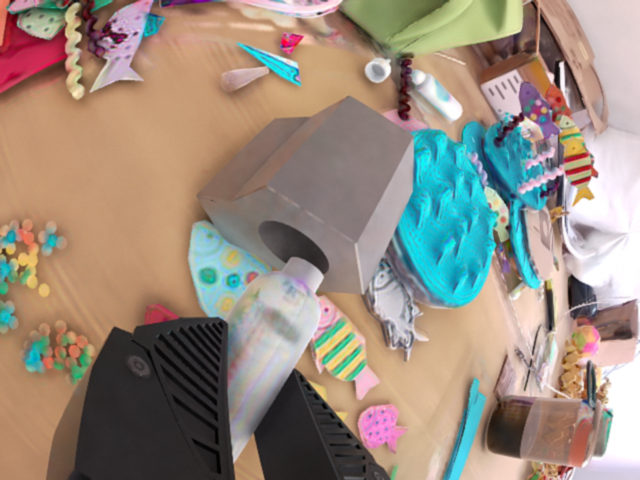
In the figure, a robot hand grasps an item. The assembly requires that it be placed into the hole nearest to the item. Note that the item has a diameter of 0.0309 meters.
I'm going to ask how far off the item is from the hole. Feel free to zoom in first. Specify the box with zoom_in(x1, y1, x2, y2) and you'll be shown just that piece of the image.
zoom_in(190, 180, 440, 430)
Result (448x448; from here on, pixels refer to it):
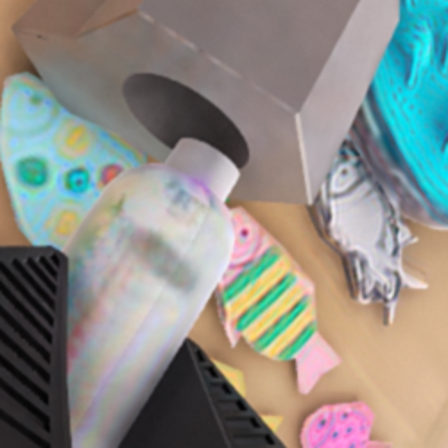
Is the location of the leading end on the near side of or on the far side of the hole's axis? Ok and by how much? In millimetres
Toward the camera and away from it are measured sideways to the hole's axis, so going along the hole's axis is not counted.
4.8 mm to the far side
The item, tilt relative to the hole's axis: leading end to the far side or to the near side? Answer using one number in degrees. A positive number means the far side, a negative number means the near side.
-3
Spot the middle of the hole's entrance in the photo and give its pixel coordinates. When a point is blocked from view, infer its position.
x=183, y=124
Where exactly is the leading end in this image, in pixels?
x=208, y=159
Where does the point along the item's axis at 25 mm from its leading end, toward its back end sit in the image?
x=149, y=253
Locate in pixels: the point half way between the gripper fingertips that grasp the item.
x=87, y=343
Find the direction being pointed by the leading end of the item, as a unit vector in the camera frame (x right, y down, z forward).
[0.49, -0.76, 0.44]
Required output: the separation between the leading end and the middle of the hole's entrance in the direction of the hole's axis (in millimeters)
1.5
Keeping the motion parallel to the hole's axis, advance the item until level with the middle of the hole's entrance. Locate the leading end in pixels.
x=212, y=154
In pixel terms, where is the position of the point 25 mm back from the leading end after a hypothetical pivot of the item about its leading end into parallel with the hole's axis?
x=149, y=253
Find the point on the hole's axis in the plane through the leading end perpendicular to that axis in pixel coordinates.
x=180, y=130
